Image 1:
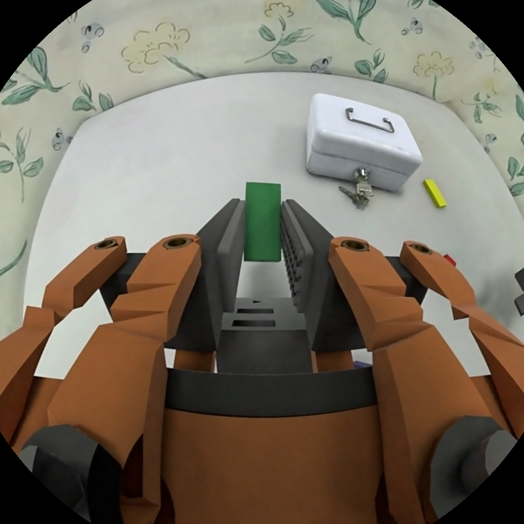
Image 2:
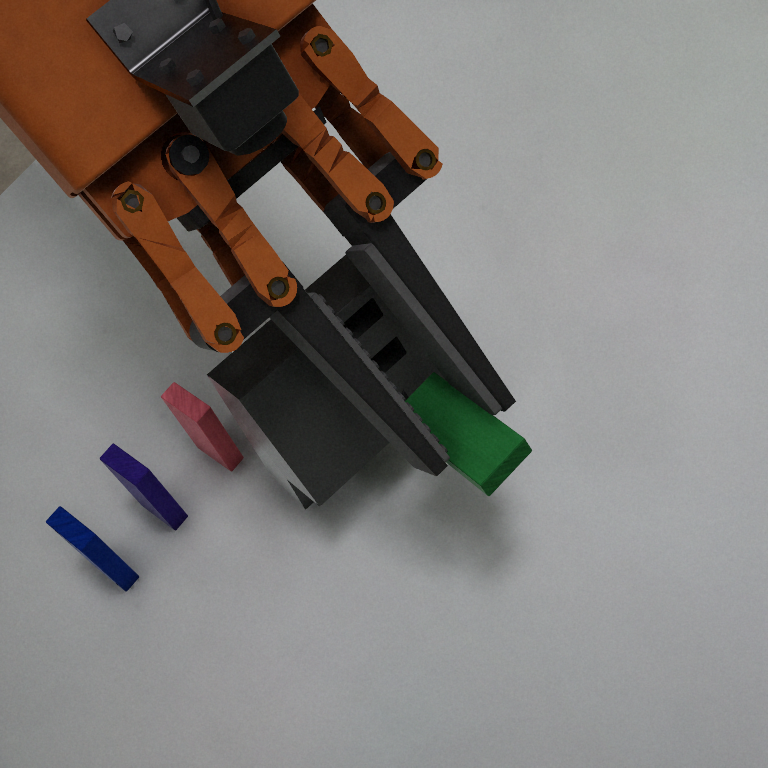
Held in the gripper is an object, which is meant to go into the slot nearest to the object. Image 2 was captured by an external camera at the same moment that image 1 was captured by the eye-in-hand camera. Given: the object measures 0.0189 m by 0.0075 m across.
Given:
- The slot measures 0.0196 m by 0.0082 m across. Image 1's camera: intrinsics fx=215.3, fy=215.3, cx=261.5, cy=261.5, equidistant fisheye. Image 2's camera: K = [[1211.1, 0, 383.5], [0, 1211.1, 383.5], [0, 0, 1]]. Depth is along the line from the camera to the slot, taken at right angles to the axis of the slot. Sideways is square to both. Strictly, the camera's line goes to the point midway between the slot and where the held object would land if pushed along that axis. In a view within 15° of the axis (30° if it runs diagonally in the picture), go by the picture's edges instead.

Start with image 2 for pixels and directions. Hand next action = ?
Swing the object's rear end 5 degrees toward the top of the picture and 10 degrees nearer to the camera, pivoting on its leading end. Twist it 6 degrees clockwise, as seen from its rear end. Move the object 0.35 cm toward the top of the picture and 0.14 cm further from the camera. Then guide it straight in.
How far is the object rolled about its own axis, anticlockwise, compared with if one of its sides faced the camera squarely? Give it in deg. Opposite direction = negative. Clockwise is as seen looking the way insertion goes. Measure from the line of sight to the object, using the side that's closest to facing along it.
-10
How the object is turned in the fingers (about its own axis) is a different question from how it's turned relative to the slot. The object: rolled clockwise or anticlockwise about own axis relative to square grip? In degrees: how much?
5 degrees anticlockwise
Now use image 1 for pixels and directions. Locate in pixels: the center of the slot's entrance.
[255, 311]
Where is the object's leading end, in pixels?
[262, 261]
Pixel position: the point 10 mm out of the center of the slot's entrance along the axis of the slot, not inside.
[254, 293]
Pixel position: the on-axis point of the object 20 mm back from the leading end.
[262, 223]
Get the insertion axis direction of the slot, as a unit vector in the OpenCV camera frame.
[0.00, 1.00, 0.10]
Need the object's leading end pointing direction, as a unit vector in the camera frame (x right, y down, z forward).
[-0.01, 1.00, -0.10]
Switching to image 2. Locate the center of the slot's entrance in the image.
[380, 363]
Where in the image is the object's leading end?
[416, 398]
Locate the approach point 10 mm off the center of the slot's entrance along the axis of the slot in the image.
[396, 373]
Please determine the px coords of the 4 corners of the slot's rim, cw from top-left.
[353, 374], [396, 335], [407, 353], [364, 391]
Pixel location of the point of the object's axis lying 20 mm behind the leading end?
[457, 430]
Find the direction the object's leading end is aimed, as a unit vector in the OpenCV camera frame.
[-0.60, -0.47, 0.65]
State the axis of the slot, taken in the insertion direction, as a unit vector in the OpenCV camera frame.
[-0.53, -0.33, 0.78]
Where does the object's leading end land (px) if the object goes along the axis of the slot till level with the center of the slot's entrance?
[372, 371]
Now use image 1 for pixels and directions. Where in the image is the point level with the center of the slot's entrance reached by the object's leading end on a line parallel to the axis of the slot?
[262, 311]
